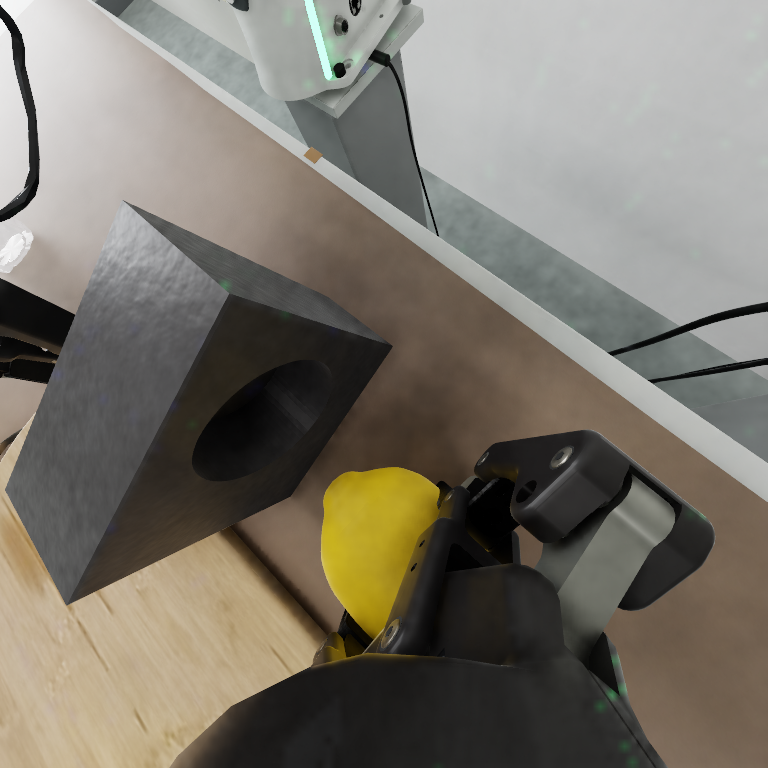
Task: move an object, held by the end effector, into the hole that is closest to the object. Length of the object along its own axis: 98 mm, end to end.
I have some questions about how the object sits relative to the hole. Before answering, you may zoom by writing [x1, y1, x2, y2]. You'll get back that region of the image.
[130, 290, 460, 620]
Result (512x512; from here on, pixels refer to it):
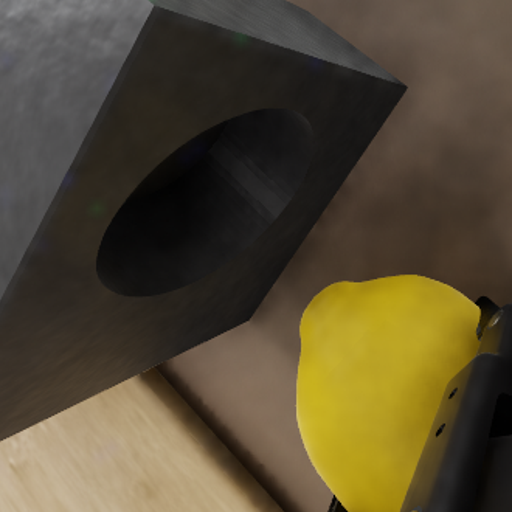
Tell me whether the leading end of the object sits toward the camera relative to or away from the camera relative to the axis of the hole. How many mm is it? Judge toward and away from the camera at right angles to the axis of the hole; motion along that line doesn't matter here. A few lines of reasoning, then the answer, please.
Leading end at [314, 296], hole at [222, 206]
Gap along the axis ≈ 30.4 mm
Pushed straight in, it lands at [249, 230]
Its miss has a component of 35.1 px away from the camera
Scale that way ≈ 1.45 px/mm
Offset = 35.1 / 1.45 = 24.2 mm
Answer: Away, 24.2 mm
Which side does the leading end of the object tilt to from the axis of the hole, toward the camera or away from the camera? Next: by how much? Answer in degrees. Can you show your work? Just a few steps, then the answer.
If it were straight, the object would be seen about 77° from end-on
It's seen about 87° from end-on
Its tail end leans 87 - 77 = 10° away from the camera, so its leading end points toward the camera
Answer: Toward, 10 deg
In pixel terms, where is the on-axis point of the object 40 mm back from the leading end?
[411, 396]
